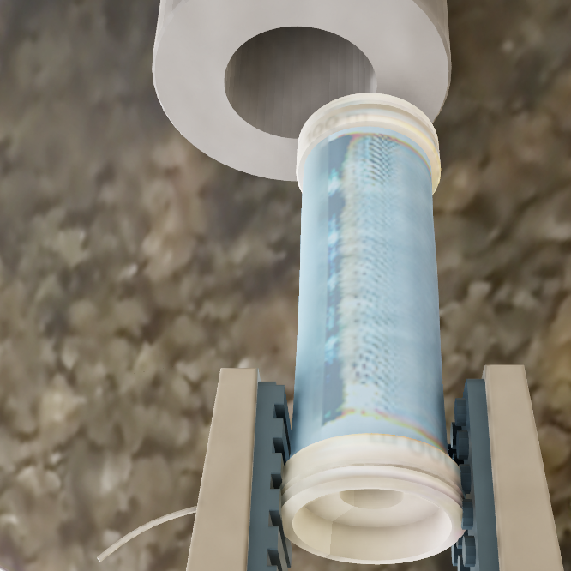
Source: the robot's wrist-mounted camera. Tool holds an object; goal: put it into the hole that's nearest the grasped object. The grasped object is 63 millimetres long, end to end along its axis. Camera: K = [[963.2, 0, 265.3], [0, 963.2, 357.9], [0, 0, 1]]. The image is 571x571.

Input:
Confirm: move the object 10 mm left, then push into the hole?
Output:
No. Tilt the object's rear end 7° away from the camera, pivoting on its leading end. Then make that move, and slide it straight in.
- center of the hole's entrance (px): (300, 86)
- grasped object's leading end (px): (367, 147)
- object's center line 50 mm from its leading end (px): (370, 441)
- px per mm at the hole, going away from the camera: 4.9
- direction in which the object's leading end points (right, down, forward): [0.06, -0.81, 0.59]
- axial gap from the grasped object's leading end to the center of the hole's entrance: 12 mm
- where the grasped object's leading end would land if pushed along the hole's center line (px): (367, 85)
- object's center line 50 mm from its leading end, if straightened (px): (371, 464)
